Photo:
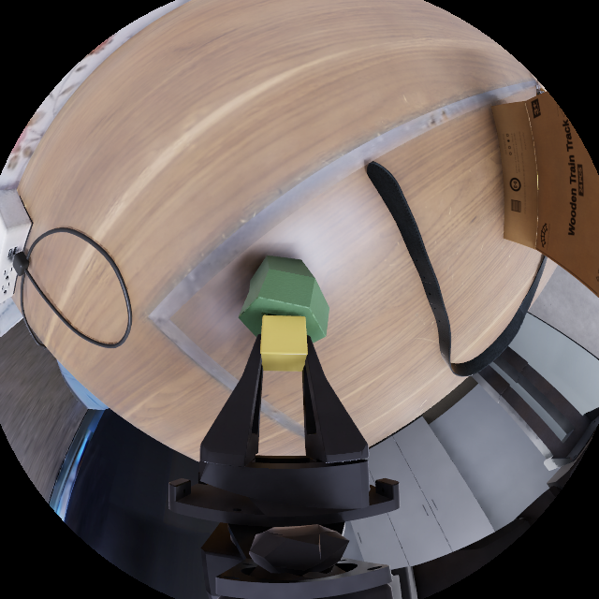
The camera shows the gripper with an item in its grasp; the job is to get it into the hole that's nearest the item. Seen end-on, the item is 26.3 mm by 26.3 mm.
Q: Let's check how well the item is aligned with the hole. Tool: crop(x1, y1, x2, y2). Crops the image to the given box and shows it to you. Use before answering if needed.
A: crop(240, 280, 350, 390)
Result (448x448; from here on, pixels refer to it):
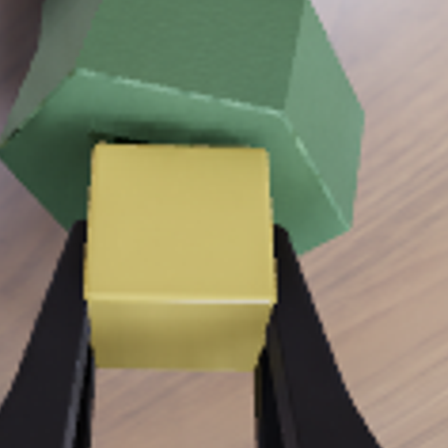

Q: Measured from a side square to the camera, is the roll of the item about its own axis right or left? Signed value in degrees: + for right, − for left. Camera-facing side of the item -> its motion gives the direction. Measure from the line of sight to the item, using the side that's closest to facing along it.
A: 2

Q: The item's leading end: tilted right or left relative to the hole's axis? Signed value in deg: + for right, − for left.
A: -12

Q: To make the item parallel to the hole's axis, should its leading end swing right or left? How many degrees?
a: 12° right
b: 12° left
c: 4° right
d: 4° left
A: a

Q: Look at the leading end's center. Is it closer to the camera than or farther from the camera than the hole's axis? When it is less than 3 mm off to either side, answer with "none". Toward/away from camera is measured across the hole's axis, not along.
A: closer
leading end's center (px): (178, 190)
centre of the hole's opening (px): (168, 194)
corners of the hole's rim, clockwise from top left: (89, 129), (257, 165), (238, 250), (92, 218)
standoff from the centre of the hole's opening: 4 mm
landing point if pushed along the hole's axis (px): (183, 172)
